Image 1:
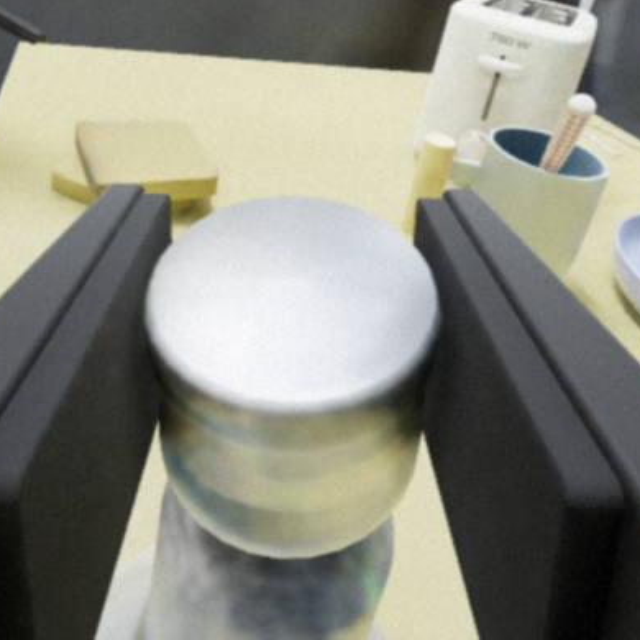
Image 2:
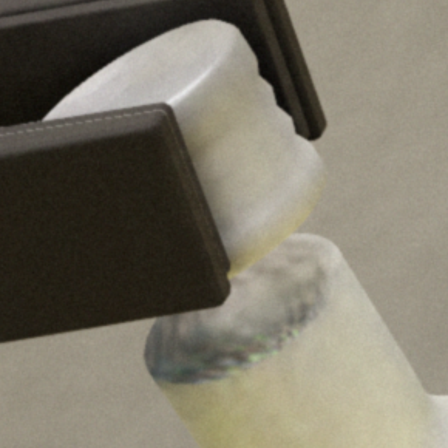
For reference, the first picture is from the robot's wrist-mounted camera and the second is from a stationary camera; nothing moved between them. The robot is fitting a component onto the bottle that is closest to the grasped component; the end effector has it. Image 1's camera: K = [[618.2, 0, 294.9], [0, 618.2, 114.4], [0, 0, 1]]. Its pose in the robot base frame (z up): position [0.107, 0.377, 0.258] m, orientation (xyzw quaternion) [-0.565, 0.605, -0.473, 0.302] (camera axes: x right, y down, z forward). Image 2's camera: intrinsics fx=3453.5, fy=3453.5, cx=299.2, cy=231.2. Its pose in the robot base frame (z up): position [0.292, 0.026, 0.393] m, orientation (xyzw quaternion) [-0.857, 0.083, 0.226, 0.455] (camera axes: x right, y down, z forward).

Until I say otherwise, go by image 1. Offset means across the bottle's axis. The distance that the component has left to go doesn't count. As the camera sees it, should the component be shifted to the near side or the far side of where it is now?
the near side

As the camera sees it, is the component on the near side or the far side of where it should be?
the far side

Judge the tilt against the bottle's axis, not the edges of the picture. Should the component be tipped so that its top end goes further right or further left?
right

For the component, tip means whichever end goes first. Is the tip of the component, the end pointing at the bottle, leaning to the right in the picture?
Yes

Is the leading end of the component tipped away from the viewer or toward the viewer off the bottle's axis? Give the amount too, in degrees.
8 deg away

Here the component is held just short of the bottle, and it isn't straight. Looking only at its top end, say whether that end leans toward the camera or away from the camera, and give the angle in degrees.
Toward the camera, 8°
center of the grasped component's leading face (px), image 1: x=290, y=424
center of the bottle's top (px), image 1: x=279, y=509
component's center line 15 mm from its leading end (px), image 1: x=292, y=330
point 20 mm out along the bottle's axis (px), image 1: x=310, y=378
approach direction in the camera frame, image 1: [-0.17, 0.91, 0.37]
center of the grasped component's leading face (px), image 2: x=227, y=240
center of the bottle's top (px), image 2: x=242, y=309
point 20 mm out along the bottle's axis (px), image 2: x=162, y=184
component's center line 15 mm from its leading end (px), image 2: x=160, y=137
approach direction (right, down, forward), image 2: [0.46, 0.74, 0.48]
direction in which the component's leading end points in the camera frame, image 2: [0.51, 0.80, 0.31]
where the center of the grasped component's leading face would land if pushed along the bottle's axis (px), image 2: x=266, y=301
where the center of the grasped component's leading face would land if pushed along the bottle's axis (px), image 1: x=276, y=483

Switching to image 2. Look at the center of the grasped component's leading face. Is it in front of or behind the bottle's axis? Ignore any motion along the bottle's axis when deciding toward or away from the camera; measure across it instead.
in front

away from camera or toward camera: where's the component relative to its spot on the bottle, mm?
toward camera, 1.4 mm
